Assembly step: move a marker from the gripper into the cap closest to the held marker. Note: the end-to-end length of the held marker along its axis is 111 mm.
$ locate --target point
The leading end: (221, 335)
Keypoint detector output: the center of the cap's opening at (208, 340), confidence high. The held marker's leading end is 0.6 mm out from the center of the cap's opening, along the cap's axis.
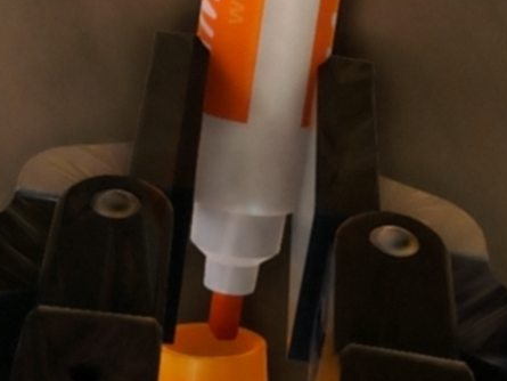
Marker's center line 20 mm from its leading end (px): (242, 193)
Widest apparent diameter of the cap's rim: 95 px
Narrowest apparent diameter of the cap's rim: 30 px
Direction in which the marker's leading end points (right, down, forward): [-0.14, 0.97, 0.19]
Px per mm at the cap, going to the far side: 2.3
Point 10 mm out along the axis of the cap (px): (211, 268)
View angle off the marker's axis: 70°
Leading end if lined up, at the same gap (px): (208, 336)
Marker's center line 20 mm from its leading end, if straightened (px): (228, 190)
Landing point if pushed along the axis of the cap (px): (221, 339)
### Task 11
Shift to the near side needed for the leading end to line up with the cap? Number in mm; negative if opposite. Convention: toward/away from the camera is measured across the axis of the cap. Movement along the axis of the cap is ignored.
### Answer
0
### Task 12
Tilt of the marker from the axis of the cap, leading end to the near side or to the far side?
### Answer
Far side
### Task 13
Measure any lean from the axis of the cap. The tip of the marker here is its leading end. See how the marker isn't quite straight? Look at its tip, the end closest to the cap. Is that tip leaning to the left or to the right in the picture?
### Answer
Left
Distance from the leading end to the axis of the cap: 2 mm
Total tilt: 6°
